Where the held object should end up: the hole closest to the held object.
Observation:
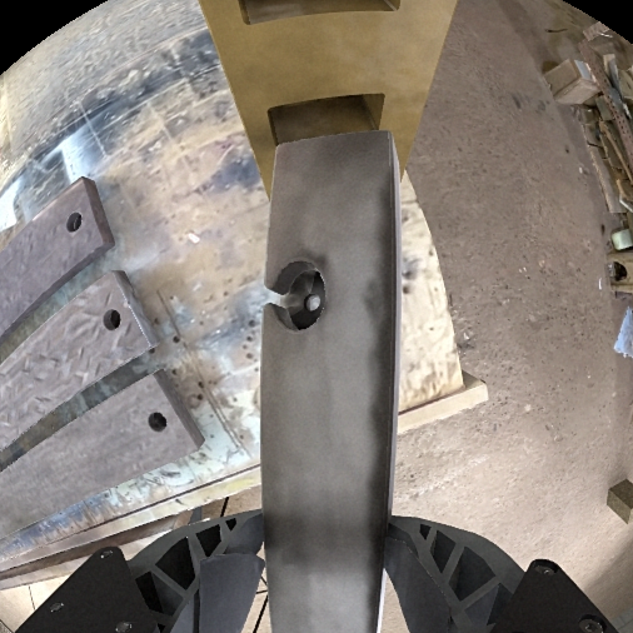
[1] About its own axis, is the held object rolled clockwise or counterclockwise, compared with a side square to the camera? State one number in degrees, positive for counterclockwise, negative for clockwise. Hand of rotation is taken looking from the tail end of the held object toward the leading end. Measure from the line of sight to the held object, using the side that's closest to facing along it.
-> 17
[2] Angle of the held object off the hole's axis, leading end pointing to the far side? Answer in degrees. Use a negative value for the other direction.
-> -1
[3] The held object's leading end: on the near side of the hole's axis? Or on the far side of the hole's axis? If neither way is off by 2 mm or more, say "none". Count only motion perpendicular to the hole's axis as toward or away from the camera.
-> none
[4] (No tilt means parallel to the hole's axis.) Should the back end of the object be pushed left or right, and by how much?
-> Right, 14°
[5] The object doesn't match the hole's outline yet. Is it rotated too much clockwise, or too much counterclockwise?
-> It's rotated too much counterclockwise.
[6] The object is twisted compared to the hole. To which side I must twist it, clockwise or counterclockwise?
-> Clockwise
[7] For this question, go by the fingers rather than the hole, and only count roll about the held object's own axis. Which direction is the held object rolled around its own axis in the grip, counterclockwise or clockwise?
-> Counterclockwise
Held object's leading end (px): (338, 149)
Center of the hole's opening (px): (326, 118)
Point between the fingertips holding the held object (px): (325, 533)
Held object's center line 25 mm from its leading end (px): (336, 202)
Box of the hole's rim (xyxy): [265, 92, 385, 147]
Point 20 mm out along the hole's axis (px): (338, 151)
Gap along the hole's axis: 19 mm
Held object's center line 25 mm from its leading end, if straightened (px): (354, 199)
